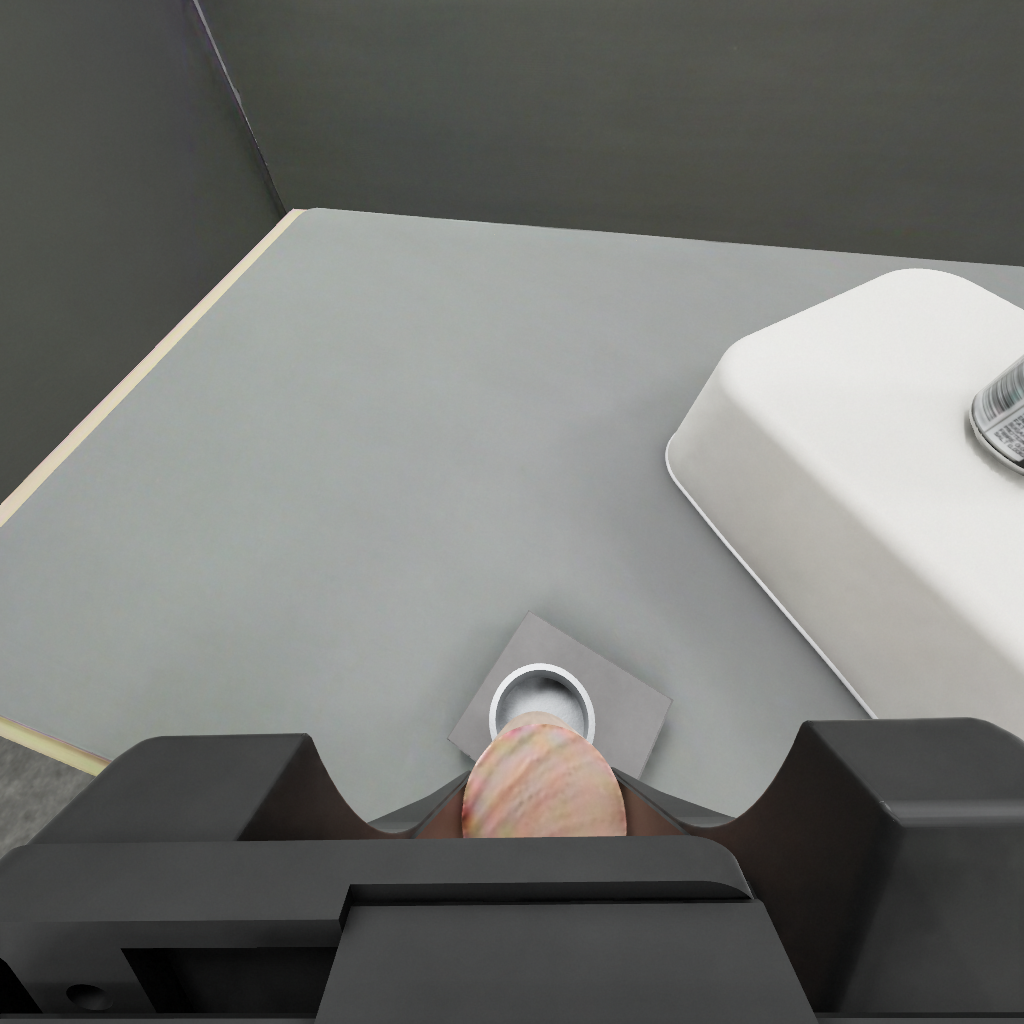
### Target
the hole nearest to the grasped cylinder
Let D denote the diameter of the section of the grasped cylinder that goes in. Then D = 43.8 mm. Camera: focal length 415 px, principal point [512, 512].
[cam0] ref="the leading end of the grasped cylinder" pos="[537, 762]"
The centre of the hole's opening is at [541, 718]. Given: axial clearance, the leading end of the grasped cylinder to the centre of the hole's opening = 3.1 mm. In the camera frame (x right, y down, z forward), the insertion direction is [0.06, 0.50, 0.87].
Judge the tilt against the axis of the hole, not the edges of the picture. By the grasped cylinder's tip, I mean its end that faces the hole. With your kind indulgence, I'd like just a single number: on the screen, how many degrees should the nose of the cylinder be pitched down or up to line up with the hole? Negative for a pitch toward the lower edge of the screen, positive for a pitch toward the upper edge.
-6°
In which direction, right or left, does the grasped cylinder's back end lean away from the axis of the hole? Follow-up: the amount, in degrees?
1 degree right
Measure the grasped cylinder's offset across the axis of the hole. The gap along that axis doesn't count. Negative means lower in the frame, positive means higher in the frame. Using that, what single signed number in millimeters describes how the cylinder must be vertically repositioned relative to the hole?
+18.6 mm
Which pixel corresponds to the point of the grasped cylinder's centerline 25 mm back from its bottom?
[538, 771]
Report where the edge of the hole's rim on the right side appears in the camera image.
[588, 718]
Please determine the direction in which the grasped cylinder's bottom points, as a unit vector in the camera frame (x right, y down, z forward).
[0.04, 0.40, 0.92]
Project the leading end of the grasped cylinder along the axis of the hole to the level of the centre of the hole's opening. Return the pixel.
[538, 762]
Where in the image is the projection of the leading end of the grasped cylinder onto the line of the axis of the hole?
[541, 718]
